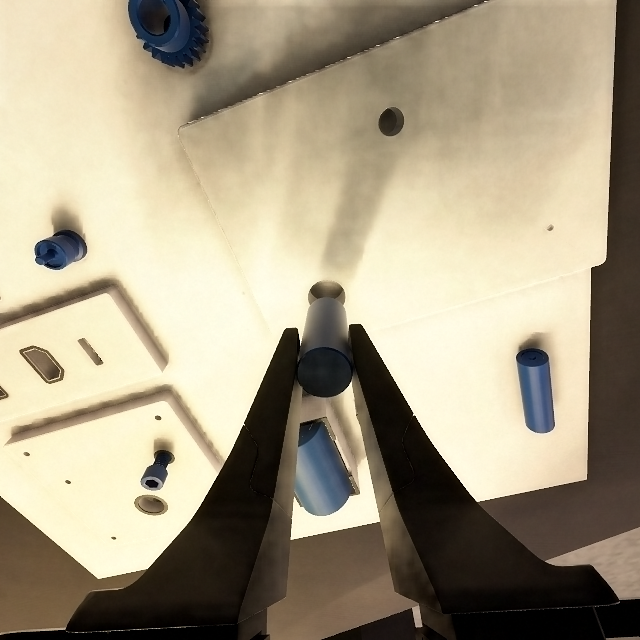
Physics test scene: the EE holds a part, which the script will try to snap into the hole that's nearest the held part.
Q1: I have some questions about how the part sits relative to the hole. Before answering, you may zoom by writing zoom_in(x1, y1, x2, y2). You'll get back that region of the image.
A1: zoom_in(230, 220, 460, 450)
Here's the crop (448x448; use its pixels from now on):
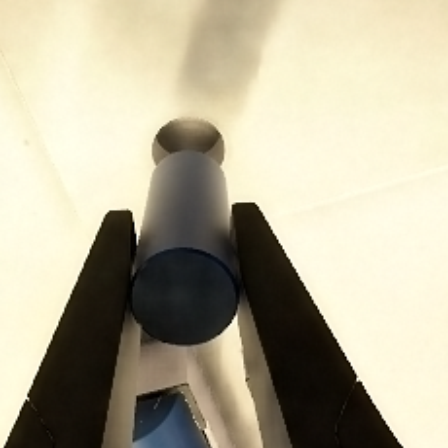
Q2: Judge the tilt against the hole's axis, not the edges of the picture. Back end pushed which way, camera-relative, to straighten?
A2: Away from the camera.
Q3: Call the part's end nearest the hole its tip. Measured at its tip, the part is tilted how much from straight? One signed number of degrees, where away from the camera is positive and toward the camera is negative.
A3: +8.8°
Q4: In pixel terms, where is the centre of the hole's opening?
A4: (188, 150)
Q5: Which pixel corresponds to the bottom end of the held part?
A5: (188, 186)
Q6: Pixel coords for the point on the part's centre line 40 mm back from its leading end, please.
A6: (184, 271)
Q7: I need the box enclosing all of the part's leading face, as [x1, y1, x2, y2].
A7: [149, 149, 226, 222]
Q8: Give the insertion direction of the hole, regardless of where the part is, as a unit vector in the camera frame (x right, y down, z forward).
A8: [0.00, -0.48, 0.88]
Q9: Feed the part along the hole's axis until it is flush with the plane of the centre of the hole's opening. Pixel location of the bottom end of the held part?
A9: (186, 150)
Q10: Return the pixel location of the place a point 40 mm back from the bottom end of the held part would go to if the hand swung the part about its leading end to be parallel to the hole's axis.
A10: (192, 304)
